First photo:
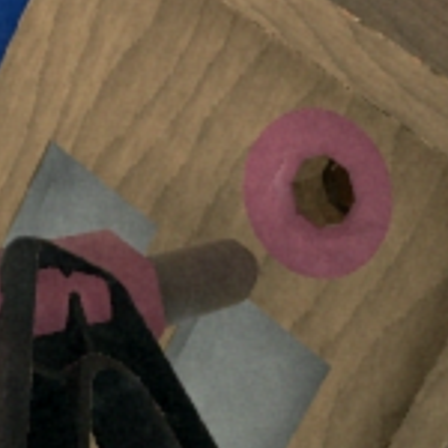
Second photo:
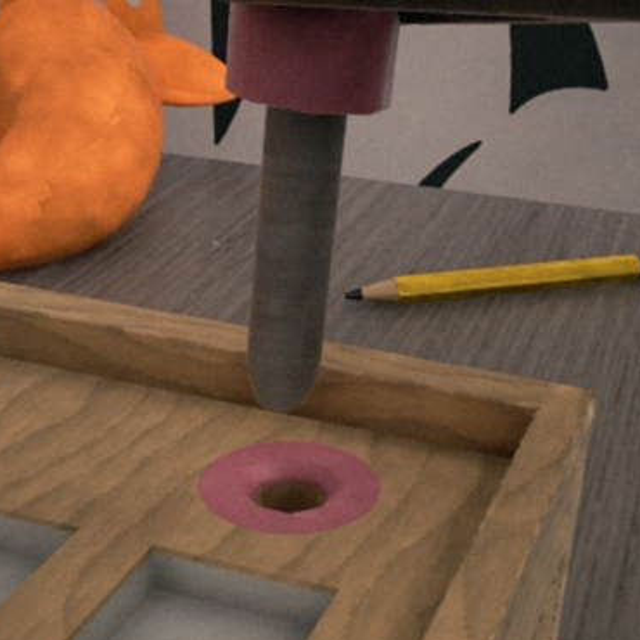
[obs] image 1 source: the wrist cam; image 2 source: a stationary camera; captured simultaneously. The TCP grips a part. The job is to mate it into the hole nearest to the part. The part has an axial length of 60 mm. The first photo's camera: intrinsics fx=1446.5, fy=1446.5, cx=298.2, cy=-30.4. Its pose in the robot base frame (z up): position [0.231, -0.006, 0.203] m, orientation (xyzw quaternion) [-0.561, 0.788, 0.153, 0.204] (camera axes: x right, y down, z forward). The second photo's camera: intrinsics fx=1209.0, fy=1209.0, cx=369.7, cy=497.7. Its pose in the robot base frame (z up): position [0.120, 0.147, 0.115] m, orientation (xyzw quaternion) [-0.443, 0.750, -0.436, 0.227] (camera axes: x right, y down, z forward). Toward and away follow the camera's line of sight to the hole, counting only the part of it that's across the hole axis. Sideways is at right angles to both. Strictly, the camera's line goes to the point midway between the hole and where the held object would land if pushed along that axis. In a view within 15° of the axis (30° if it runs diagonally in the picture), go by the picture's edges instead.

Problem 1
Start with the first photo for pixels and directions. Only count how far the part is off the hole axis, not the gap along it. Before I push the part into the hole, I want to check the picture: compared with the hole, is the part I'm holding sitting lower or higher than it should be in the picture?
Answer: lower
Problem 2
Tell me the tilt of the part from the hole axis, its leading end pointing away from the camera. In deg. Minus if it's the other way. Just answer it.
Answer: +6.3
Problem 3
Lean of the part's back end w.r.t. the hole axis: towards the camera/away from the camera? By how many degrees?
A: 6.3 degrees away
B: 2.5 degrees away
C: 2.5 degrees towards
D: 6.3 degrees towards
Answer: D
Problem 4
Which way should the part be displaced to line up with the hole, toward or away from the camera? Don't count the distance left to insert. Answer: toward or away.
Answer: toward
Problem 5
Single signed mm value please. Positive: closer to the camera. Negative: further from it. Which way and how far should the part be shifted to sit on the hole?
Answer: 4.6
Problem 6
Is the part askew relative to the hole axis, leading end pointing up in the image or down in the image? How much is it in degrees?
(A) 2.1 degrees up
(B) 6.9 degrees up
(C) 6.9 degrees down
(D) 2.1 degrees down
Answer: D
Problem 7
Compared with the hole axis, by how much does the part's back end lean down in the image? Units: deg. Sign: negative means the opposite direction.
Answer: -2.1
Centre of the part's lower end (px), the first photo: (240, 268)
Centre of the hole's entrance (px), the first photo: (315, 193)
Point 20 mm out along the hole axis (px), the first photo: (233, 218)
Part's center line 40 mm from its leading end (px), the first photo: (53, 320)
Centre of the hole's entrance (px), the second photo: (289, 484)
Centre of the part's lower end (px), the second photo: (279, 403)
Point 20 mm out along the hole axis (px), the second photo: (291, 331)
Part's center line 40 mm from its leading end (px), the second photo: (315, 13)
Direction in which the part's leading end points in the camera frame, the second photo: [-0.12, 0.89, 0.43]
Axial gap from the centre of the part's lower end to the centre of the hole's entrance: 14.7 mm
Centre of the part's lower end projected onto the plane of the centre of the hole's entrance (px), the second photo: (278, 517)
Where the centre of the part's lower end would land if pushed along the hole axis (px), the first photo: (300, 246)
